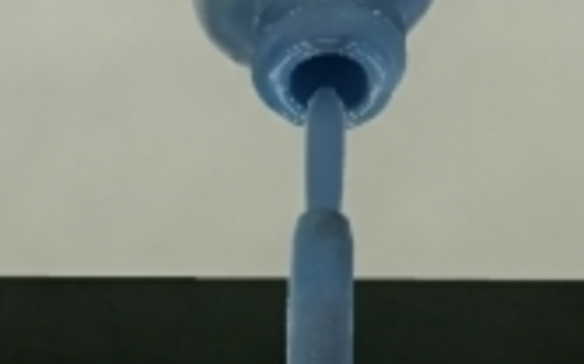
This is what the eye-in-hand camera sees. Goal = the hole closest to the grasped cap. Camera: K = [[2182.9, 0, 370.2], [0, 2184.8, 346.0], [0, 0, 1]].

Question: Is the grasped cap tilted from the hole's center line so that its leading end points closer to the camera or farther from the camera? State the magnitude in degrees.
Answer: 7° closer
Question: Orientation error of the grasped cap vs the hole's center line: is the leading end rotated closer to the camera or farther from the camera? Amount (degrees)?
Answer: 7° closer
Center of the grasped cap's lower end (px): [326, 92]
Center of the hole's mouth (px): [328, 85]
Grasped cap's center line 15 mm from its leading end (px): [322, 240]
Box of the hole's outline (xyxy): [290, 55, 367, 113]
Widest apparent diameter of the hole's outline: 77 px
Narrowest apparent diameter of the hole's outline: 58 px
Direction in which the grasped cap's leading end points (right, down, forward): [0.01, -0.82, 0.57]
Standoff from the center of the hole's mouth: 1.0 mm
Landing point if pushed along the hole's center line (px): [326, 83]
